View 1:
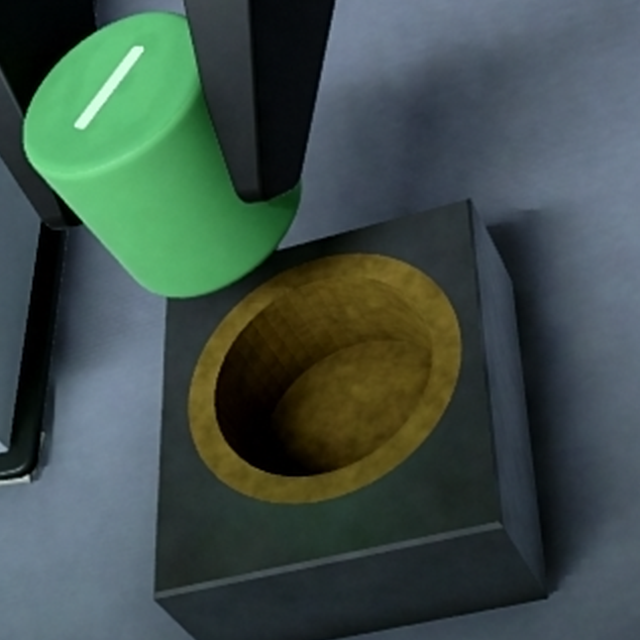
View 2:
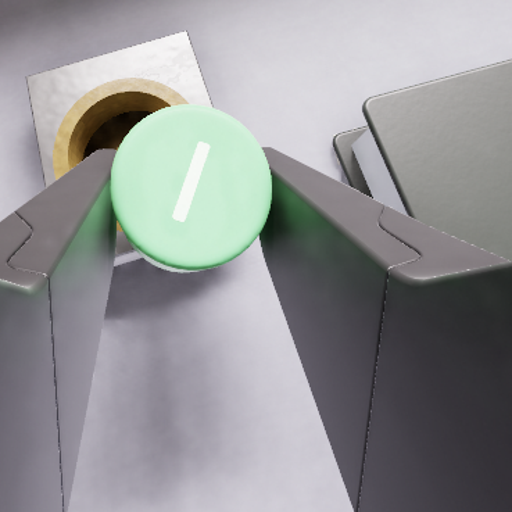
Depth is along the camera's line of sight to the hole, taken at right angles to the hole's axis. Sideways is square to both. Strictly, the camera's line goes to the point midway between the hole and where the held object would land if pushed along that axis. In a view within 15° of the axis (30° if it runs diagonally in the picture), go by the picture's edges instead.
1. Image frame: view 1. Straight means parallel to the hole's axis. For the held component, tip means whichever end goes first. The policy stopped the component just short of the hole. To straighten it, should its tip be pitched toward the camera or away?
Its tip should be pitched away from the camera.

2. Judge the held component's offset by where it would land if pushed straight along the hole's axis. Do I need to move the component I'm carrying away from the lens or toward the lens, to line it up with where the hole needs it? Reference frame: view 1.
I need to move it toward the lens.

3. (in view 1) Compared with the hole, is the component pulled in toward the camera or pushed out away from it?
Pushed out

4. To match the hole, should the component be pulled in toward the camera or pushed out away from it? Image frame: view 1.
Pulled in

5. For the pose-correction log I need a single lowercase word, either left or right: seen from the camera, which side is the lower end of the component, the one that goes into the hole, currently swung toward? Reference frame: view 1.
right
